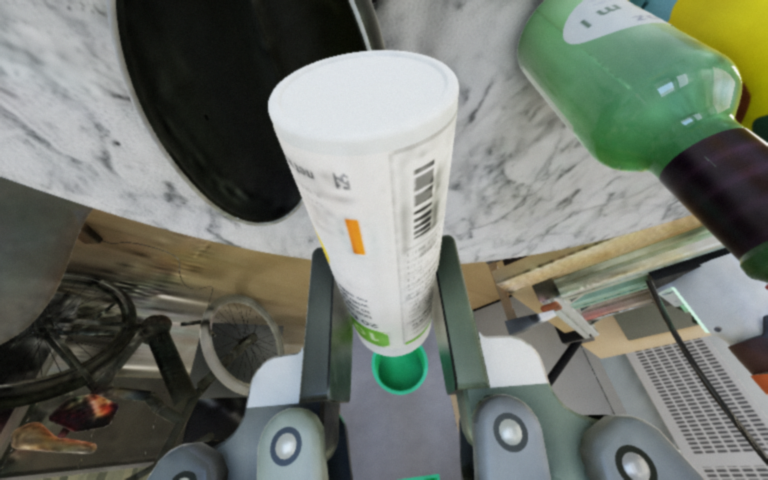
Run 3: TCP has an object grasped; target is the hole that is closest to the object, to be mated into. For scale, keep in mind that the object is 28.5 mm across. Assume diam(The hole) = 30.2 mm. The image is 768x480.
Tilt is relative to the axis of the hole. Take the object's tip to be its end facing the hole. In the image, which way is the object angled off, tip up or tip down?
Tip down
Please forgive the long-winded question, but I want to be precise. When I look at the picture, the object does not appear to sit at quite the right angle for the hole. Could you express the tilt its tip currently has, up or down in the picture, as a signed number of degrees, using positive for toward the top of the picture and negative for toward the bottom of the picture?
-4°
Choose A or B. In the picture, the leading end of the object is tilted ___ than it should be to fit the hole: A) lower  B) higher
A
